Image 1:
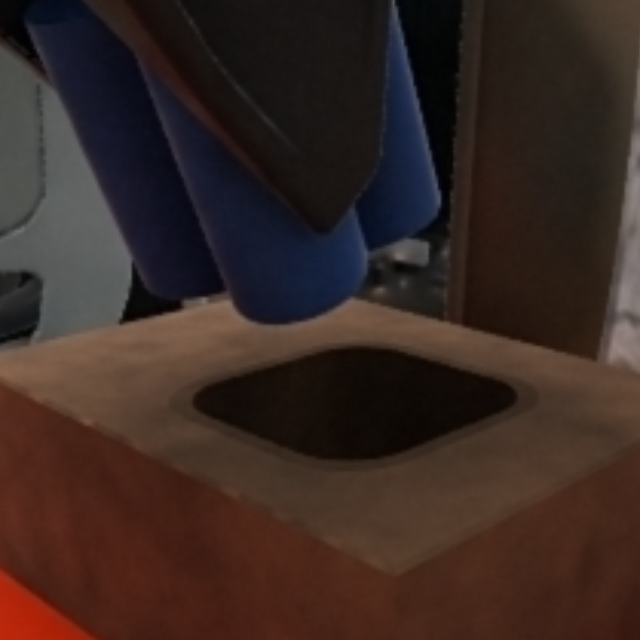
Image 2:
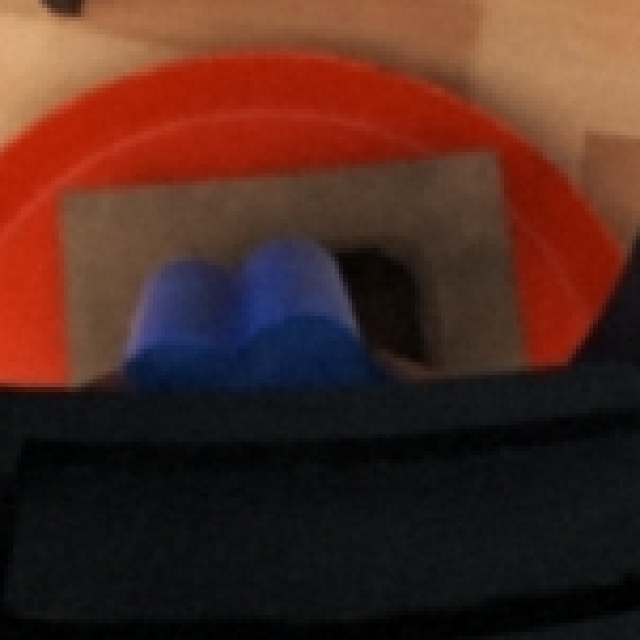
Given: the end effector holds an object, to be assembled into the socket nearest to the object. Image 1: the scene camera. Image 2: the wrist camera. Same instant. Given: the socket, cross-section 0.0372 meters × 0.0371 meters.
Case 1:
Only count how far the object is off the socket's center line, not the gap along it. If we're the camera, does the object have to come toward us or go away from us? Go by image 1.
toward us
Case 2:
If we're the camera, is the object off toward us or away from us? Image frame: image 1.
away from us
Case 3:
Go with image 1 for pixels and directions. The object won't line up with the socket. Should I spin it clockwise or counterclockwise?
Spin it 7° clockwise.
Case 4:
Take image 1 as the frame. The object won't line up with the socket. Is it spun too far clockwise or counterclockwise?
It's spun 7° too far counterclockwise.
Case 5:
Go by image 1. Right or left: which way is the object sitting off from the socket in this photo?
left
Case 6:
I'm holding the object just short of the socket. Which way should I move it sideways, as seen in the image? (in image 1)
Right.
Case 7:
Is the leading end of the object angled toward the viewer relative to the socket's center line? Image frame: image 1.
no
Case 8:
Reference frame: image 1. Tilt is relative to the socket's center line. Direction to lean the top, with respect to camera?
Away from the camera.
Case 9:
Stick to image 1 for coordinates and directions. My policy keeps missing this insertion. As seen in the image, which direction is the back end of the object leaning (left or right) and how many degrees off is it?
Left, 14 degrees
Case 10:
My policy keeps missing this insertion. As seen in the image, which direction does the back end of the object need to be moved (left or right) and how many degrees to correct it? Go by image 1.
Right, 14 degrees
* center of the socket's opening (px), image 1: (356, 395)
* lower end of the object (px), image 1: (293, 239)
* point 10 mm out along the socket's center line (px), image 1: (354, 326)
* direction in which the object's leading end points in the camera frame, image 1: [0.20, 0.78, 0.60]
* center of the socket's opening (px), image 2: (335, 339)
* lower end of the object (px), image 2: (251, 338)
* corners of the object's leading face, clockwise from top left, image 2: (130, 268), (328, 227), (368, 399), (179, 438)
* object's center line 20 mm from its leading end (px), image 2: (253, 383)
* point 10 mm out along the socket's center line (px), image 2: (335, 340)
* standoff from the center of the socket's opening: 19.5 mm
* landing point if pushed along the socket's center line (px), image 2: (261, 336)
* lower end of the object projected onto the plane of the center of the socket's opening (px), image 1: (298, 368)
